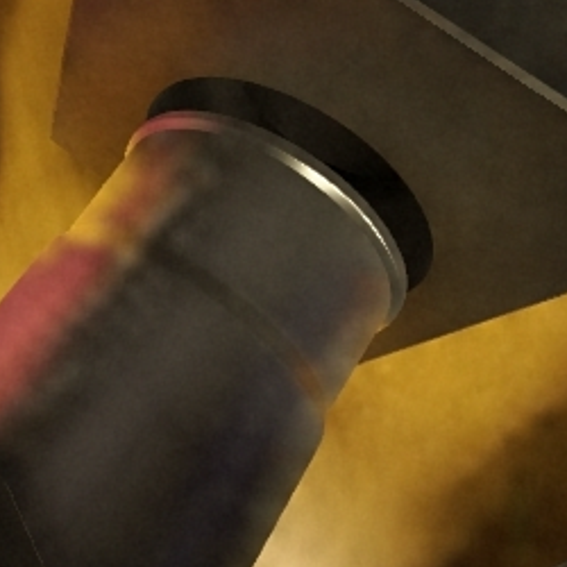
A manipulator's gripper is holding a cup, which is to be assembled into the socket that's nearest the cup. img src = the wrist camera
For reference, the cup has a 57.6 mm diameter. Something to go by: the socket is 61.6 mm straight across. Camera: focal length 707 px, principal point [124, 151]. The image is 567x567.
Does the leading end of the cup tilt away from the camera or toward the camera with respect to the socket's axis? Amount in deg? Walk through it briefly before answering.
If it were straight, the cup would be seen about 62° from end-on
It's seen about 60° from end-on
Its tail end leans 62 - 60 = 2° toward the camera, so its leading end points away from the camera
Answer: away, 2°
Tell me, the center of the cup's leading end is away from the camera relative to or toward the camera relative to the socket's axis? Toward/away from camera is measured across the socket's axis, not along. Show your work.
Leading end at [254, 228], socket at [274, 197]
Gap along the axis ≈ 9.6 mm
Pushed straight in, it lands at [278, 192]
Its miss has a component of 6.6 px toward the camera
Scale that way ≈ 2.62 px/mm
Offset = 6.6 / 2.62 = 2.5 mm
Answer: toward
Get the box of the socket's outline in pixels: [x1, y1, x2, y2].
[146, 76, 433, 299]
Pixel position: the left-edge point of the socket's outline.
[147, 114]
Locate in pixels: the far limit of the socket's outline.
[237, 252]
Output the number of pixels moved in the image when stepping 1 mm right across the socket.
5.2
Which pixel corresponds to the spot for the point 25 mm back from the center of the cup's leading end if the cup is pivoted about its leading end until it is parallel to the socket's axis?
[183, 334]
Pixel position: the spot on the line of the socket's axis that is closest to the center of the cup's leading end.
[250, 232]
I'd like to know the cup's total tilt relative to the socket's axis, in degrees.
2°
